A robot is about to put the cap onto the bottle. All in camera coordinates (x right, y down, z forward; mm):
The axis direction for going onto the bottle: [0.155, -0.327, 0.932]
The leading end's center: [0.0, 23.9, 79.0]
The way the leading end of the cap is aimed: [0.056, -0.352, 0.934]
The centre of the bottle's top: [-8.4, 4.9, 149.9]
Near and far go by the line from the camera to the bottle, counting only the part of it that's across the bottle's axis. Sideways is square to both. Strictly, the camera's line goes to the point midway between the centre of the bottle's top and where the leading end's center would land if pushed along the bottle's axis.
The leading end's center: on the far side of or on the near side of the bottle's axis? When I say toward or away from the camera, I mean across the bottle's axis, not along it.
Near side

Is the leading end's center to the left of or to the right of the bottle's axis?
Right

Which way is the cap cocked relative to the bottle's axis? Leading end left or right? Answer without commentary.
Left
